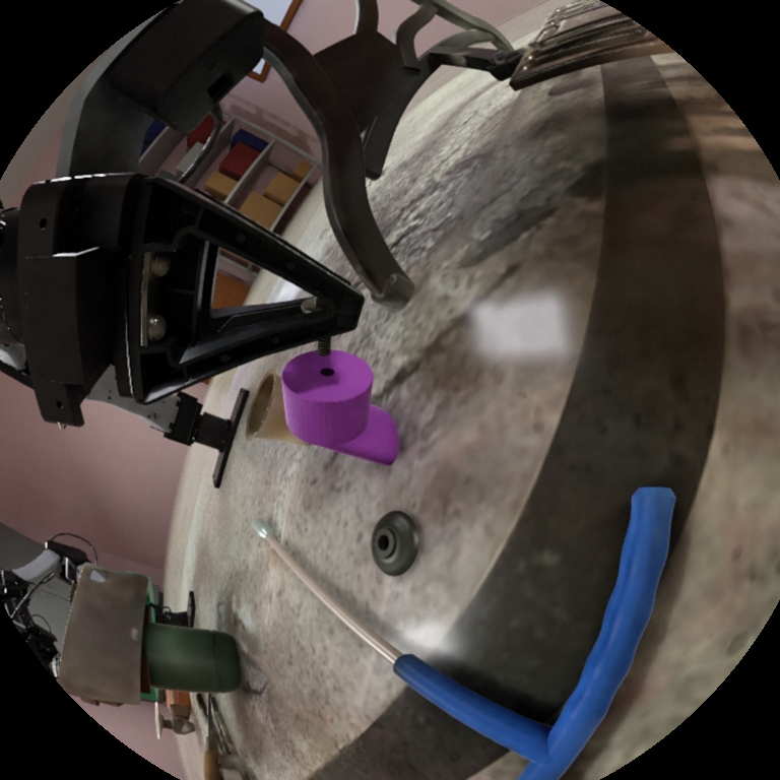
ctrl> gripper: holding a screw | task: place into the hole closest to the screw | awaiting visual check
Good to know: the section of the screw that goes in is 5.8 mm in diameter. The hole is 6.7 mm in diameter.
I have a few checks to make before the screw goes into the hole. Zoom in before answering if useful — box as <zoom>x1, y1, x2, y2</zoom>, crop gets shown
<zoom>250, 280, 380, 410</zoom>
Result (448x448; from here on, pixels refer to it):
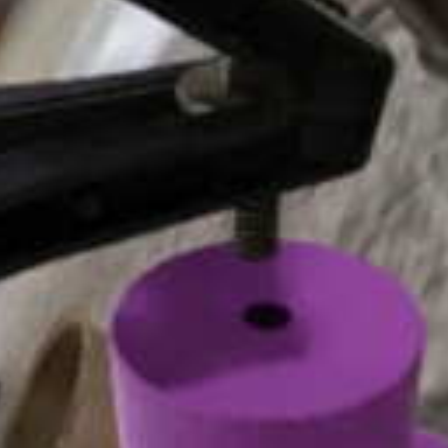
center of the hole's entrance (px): (267, 316)
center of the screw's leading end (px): (255, 254)
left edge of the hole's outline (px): (241, 315)
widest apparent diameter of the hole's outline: 51 px
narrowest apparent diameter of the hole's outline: 28 px
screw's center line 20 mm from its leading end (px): (262, 105)
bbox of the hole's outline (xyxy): [242, 302, 292, 330]
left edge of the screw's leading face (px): (231, 254)
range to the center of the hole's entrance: 13.8 cm
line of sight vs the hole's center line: 56°
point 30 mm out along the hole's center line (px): (273, 101)
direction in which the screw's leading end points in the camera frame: [-0.15, 0.80, 0.59]
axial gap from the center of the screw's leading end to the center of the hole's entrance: 1.0 cm
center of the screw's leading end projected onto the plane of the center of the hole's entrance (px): (254, 323)
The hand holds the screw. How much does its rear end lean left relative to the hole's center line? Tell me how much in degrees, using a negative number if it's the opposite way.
-1
